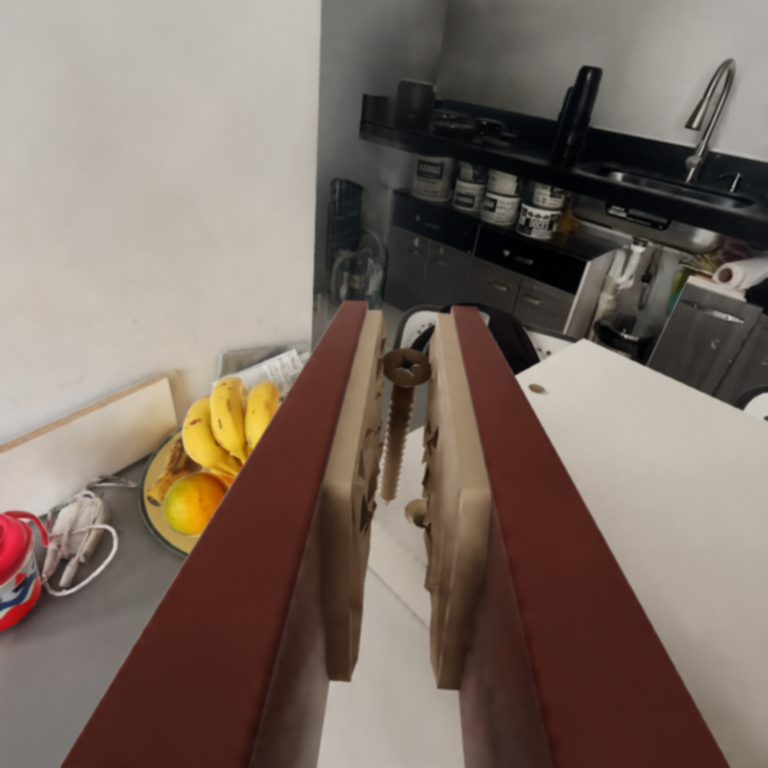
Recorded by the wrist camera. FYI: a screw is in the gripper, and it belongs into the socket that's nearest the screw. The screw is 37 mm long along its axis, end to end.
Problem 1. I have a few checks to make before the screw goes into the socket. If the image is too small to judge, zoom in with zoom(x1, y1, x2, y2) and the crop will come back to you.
zoom(310, 400, 510, 600)
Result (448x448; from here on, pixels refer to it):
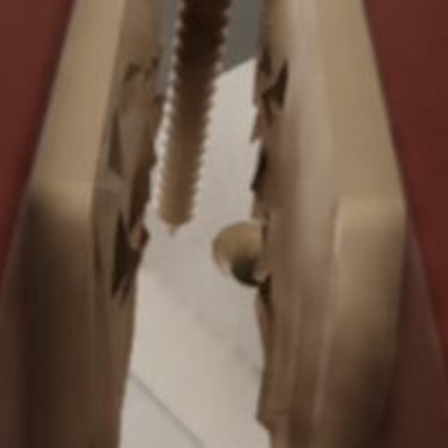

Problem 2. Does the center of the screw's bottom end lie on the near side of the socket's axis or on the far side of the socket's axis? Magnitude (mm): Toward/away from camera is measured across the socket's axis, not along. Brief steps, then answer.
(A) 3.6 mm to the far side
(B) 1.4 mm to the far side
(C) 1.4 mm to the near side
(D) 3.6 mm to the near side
Bottom at [170, 237], socket at [254, 254]
Gap along the axis ≈ 3.7 mm
Pushed straight in, it lands at [165, 267]
Its miss has a component of 31.2 px to the near side
Scale that way ≈ 8.78 px/mm
Offset = 31.2 / 8.78 = 3.6 mm
Answer: D

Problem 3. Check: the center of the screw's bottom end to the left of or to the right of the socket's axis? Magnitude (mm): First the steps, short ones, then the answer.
Bottom at [170, 237], socket at [254, 254]
Gap along the axis ≈ 3.7 mm
Pushed straight in, it lands at [165, 267]
Its miss has a component of 84.3 px left
Scale that way ≈ 11.45 px/mm
Offset = 84.3 / 11.45 = 7.4 mm
Answer: 7.4 mm left

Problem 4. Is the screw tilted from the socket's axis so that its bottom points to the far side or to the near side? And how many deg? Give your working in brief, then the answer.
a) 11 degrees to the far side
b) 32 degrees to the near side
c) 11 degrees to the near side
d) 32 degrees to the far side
If it were straight, the screw would be seen about 42° from end-on
It's seen about 31° from end-on
Its upper end leans 42 - 31 = 11° to the near side, so its bottom points to the far side
Answer: a

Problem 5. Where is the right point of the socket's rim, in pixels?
[290, 262]

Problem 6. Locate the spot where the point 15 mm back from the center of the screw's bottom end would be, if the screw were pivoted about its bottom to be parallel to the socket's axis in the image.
[192, 104]
